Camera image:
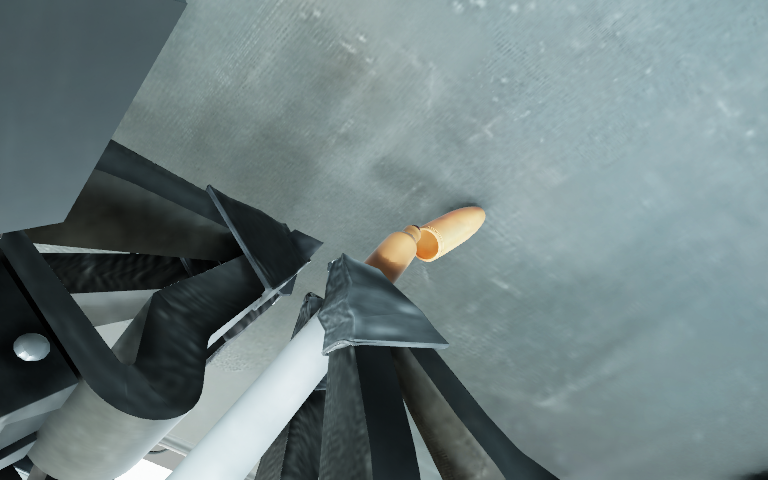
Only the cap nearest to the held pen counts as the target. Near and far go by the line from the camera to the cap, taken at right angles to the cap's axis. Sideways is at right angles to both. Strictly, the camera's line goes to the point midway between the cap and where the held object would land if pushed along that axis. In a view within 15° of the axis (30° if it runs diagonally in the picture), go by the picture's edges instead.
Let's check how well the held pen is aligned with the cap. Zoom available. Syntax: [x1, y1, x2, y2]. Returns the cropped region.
[360, 140, 500, 280]
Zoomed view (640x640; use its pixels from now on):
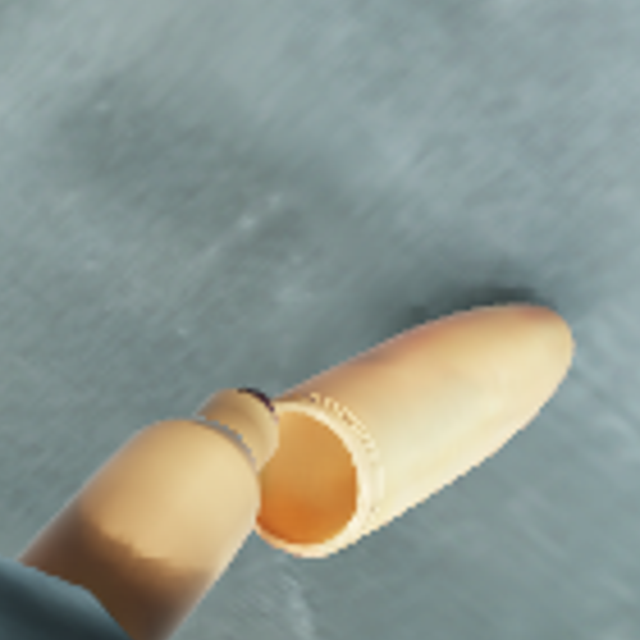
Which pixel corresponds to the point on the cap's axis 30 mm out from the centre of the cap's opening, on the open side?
(95, 592)
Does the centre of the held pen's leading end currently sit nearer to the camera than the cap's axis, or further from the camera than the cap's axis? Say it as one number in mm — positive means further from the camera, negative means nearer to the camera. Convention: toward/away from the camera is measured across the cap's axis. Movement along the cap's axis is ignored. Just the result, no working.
-5.7
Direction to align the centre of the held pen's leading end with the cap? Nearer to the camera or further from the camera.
further
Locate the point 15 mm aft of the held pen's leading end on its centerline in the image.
(182, 494)
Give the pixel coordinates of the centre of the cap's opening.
(296, 479)
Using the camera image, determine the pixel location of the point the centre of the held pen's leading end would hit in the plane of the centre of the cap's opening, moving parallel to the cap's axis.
(310, 375)
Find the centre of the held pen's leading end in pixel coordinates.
(262, 398)
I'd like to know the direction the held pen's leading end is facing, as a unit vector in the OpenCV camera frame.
[0.43, -0.47, 0.77]
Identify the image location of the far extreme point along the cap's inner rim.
(244, 506)
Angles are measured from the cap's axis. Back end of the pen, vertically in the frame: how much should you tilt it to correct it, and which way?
14°, up
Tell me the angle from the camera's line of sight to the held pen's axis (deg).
36
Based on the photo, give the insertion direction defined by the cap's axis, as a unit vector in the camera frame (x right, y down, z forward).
[0.53, -0.25, 0.81]
